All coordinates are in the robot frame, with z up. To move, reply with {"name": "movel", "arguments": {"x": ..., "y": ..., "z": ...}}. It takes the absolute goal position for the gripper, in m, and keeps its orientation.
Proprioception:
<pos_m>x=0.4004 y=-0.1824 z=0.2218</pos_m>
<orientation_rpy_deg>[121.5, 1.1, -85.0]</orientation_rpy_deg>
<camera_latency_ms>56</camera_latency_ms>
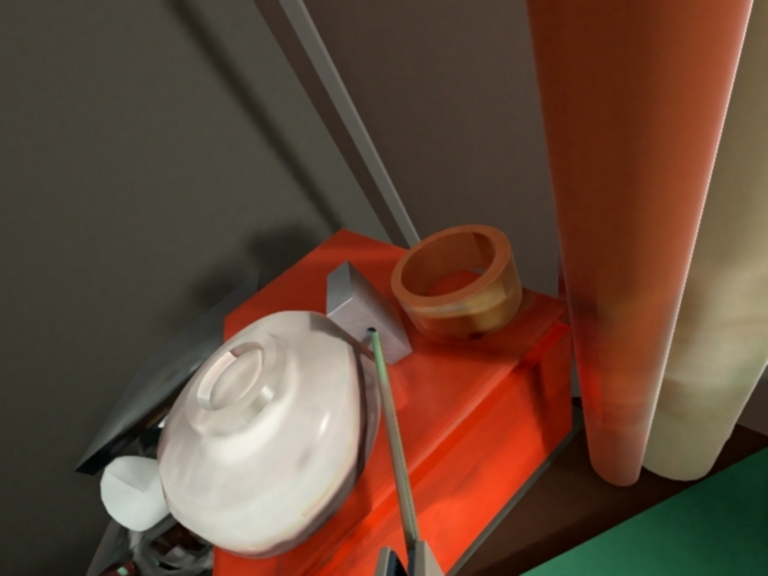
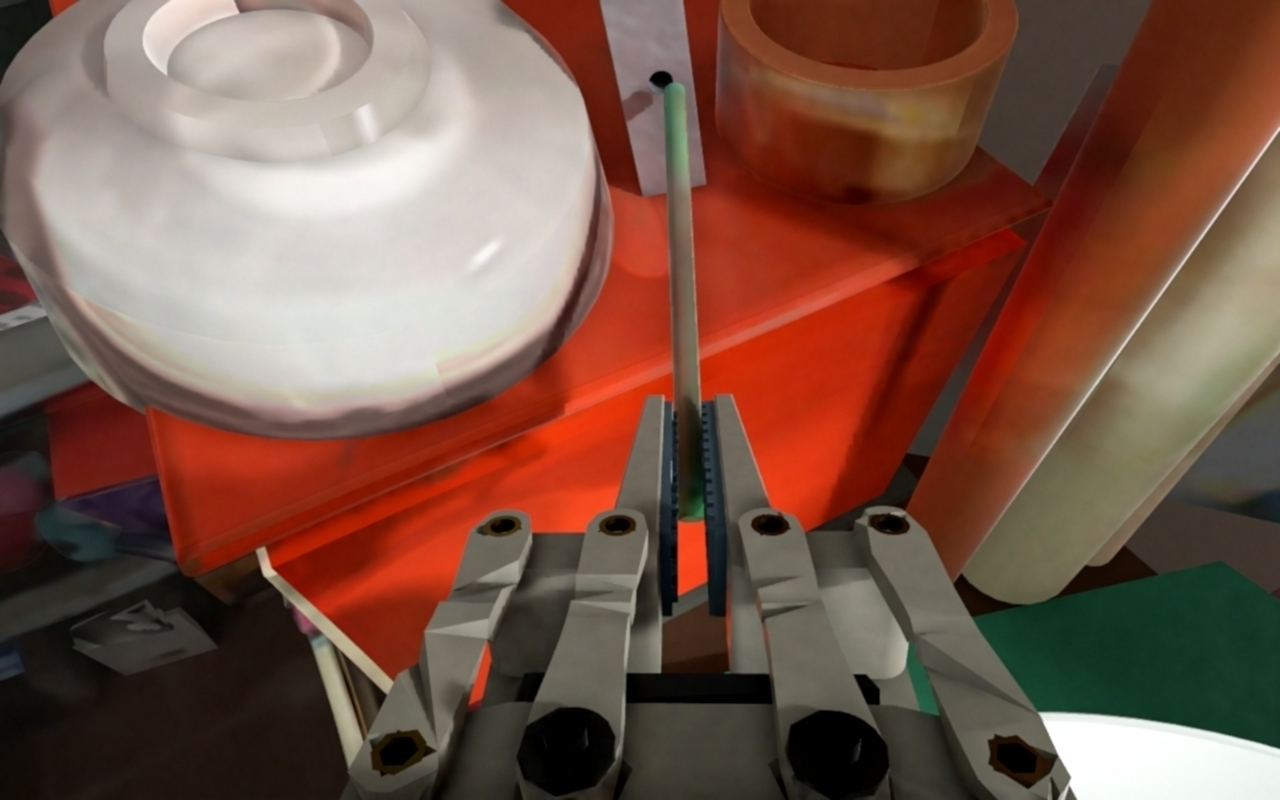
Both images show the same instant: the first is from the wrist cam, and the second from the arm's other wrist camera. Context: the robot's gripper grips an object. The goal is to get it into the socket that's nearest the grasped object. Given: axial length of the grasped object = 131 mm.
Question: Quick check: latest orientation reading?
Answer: [121.5, 1.1, -85.0]

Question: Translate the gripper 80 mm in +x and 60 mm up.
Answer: {"name": "movel", "arguments": {"x": 0.4804, "y": -0.1824, "z": 0.2818}}
